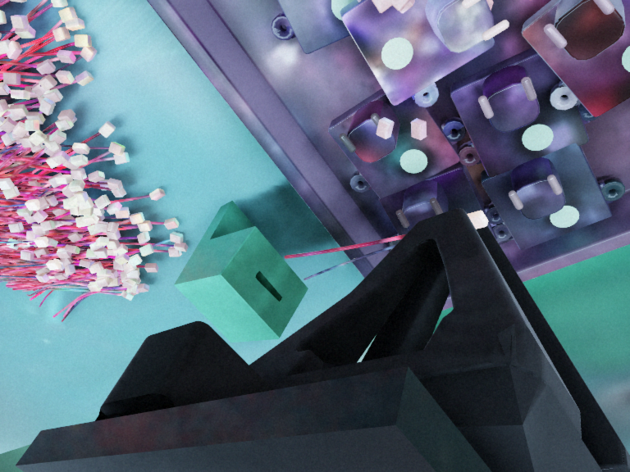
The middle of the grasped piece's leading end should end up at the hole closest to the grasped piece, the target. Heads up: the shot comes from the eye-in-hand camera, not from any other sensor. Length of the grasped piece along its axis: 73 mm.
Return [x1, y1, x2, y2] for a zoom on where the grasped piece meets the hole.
[200, 190, 380, 370]
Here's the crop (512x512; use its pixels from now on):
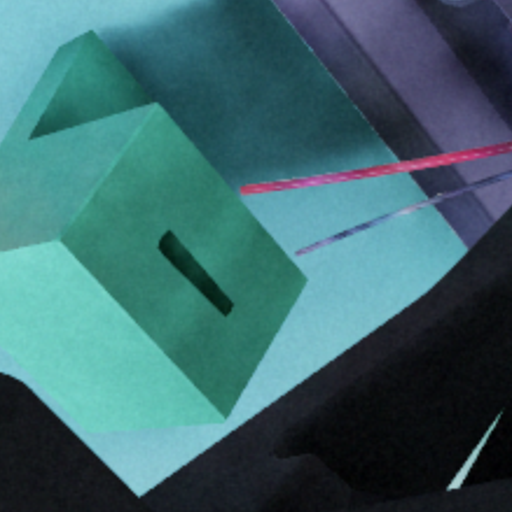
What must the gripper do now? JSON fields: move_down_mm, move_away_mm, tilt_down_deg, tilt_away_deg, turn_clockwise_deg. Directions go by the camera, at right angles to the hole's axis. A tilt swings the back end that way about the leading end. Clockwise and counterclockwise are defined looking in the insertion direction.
{"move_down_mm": 5.0, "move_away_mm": 0.2, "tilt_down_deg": 2, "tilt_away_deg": -3, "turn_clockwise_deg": 0}
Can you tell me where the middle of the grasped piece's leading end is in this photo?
(269, 222)
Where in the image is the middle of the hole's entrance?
(196, 275)
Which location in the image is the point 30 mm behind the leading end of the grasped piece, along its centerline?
(458, 174)
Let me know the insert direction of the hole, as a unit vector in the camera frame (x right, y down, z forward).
[-0.71, 0.18, 0.69]
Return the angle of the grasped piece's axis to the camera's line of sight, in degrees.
47 degrees
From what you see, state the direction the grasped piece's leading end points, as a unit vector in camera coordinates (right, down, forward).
[-0.73, 0.22, 0.65]
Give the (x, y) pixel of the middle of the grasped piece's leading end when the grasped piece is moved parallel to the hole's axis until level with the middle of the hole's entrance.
(188, 238)
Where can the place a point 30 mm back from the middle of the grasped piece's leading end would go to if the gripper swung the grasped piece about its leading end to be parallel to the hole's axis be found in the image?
(452, 185)
